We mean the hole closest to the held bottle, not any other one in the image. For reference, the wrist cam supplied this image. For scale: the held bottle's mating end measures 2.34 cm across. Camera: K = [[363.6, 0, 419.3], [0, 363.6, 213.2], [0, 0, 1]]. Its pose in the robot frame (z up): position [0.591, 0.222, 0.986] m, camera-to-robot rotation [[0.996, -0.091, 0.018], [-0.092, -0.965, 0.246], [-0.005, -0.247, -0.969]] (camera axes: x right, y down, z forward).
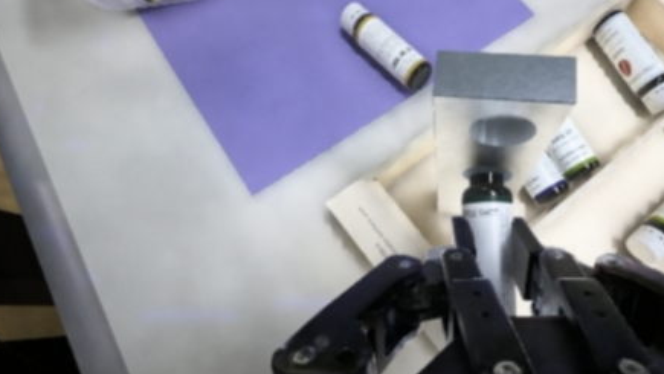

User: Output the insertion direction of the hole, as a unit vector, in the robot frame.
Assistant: [0.20, 0.98, 0.00]
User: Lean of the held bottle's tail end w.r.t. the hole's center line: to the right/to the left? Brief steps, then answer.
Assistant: Leading end at (486, 176)
30 mm back along its center line: (487, 239)
If it were straight, that would be at (482, 238)
The difference has a component of 5.6 px to the right
At about 2.21 px/mm, that's 5.6 / 2.21 = 2.5 mm
Its tail end leans asin(2.5 / 30) = 5° that way, so its leading end points to the left
Answer: Right
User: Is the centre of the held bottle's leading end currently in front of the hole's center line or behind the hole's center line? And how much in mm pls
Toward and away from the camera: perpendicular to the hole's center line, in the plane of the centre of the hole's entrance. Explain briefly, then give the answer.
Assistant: Leading end at (486, 176), hole at (487, 175)
Gap along the axis ≈ 1.7 mm
Pushed straight in, it lands at (486, 172)
Its miss has a component of 2.5 px toward the viewer
Scale that way ≈ 0.76 px/mm
Offset = 2.5 / 0.76 = 3.3 mm
Answer: 3.3 mm in front
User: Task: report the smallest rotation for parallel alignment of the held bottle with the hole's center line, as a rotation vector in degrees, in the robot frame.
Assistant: [-8, 2, -6]
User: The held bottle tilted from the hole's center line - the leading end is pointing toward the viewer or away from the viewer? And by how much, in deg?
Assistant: 9° toward
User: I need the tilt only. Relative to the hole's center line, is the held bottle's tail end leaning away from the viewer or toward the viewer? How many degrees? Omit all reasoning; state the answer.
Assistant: 9° away
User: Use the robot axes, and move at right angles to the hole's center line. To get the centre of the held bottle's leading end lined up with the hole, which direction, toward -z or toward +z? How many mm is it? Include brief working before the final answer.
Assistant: Move to the right ≈ 0.5 mm, along [0.97, -0.19, 0.15]
Move away from the viewer ≈ 3.4 mm, along [0.15, -0.03, -0.99]
z: 0.5 × 0.15 + 3.4 × -0.99 = -3.3 mm
Answer: 3.3 mm -z
